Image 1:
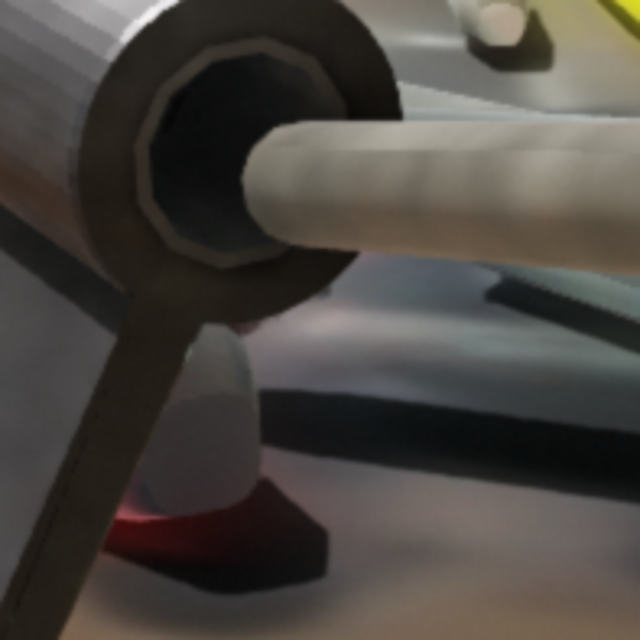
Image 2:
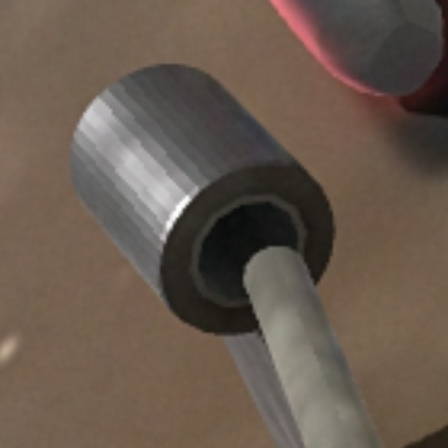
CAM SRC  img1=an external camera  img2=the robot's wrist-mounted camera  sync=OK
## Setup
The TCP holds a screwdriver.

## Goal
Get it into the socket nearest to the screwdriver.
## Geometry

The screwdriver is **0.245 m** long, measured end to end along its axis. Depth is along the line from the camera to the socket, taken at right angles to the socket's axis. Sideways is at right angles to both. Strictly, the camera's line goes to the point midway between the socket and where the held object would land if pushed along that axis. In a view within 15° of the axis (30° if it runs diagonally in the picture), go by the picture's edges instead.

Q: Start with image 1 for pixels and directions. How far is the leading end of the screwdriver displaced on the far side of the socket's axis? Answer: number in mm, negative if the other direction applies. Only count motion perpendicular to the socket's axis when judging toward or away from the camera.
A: 0
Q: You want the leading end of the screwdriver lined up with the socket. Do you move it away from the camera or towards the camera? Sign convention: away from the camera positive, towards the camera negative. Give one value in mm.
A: 0
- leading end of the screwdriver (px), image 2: (275, 275)
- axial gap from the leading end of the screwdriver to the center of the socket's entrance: 5 mm
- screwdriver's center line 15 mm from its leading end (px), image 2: (308, 356)
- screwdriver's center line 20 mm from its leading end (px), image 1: (500, 191)
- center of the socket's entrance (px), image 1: (242, 153)
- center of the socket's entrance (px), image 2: (248, 251)
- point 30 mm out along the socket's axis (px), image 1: (630, 381)
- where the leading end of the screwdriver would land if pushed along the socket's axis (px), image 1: (248, 153)
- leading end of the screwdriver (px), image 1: (300, 183)
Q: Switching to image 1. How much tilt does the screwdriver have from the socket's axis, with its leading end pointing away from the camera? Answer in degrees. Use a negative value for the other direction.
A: 14
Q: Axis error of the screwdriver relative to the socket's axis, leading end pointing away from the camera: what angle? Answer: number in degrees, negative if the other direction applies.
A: 14
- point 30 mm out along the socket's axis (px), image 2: (418, 439)
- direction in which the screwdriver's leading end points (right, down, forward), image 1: [-0.15, 0.07, 0.99]
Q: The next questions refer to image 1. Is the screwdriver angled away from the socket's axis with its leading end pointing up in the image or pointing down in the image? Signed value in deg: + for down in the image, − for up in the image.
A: 10
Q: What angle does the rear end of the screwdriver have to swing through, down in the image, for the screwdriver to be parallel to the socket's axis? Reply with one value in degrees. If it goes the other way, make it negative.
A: 10
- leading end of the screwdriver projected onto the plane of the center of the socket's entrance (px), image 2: (251, 248)
